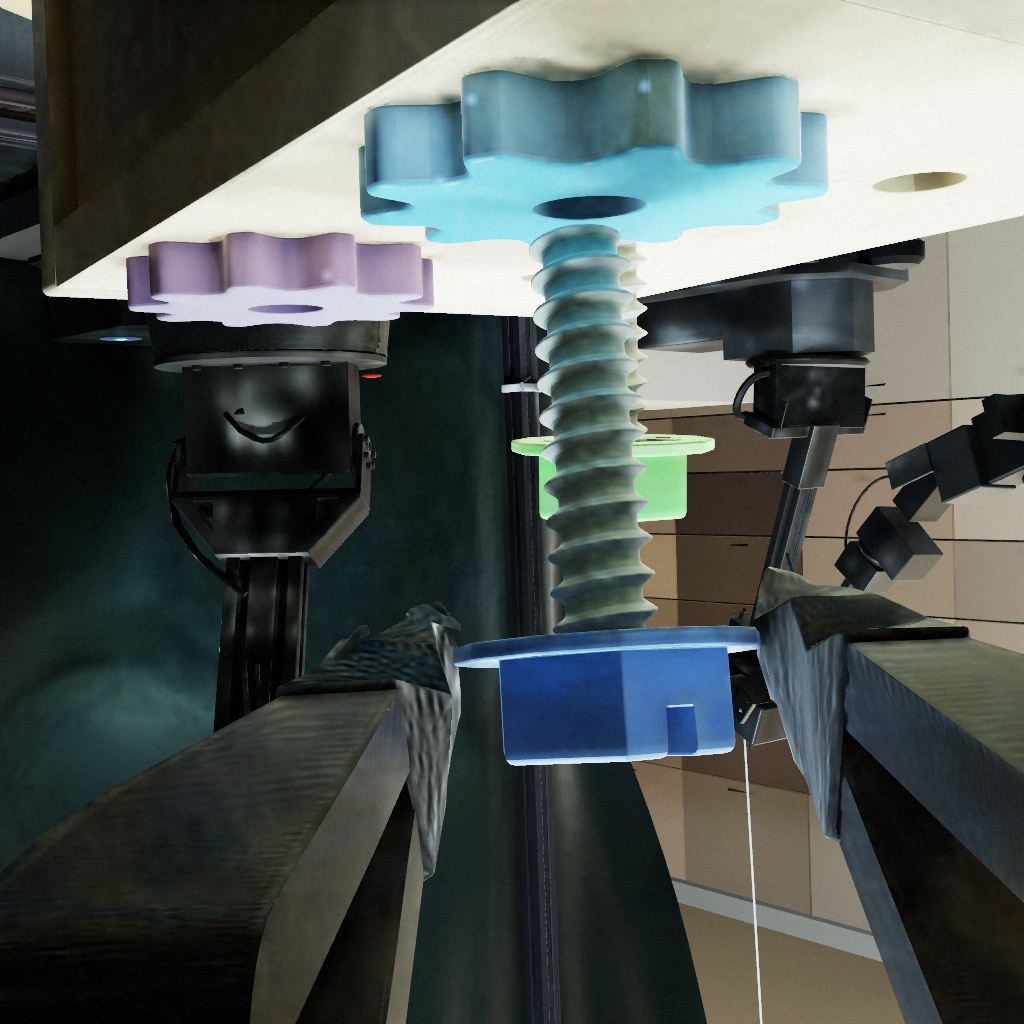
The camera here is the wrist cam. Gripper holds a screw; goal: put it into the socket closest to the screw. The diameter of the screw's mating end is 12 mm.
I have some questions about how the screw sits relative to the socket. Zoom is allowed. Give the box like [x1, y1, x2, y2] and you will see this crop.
[310, 90, 780, 560]
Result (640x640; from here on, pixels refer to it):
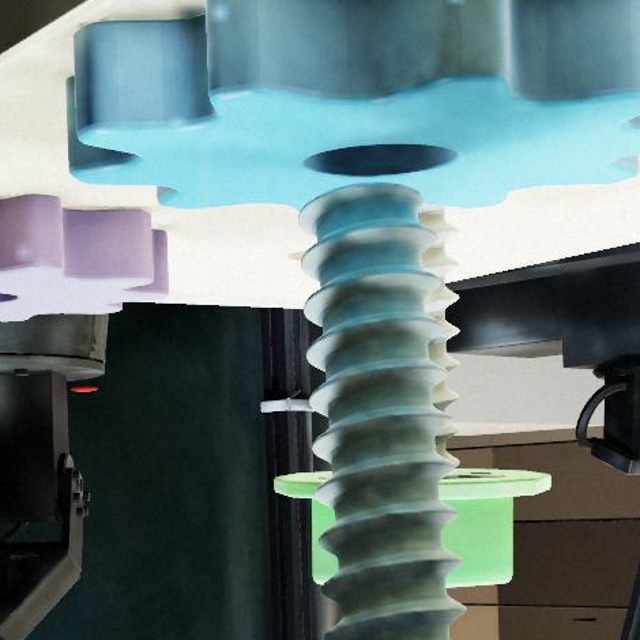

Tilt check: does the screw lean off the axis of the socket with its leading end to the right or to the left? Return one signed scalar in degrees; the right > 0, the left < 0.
-2

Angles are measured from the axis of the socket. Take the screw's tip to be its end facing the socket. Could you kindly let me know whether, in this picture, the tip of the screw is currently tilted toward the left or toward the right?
The tip is tilted toward the left.

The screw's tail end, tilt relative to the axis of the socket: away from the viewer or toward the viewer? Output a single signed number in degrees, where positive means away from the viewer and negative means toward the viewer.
-11

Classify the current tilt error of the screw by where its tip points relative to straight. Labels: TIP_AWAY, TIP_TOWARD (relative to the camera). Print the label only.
TIP_AWAY

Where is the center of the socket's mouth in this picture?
(380, 161)

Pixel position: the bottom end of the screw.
(359, 200)

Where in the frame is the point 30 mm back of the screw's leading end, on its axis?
(383, 544)

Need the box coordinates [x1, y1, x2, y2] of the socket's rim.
[303, 144, 458, 177]

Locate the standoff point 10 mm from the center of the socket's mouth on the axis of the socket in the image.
(383, 278)

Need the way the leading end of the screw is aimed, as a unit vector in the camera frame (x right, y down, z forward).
[-0.06, -0.99, 0.16]

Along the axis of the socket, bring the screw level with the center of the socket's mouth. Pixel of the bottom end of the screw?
(358, 161)

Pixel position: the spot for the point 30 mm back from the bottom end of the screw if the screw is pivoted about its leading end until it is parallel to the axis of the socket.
(371, 550)

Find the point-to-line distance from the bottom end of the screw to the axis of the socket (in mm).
2 mm
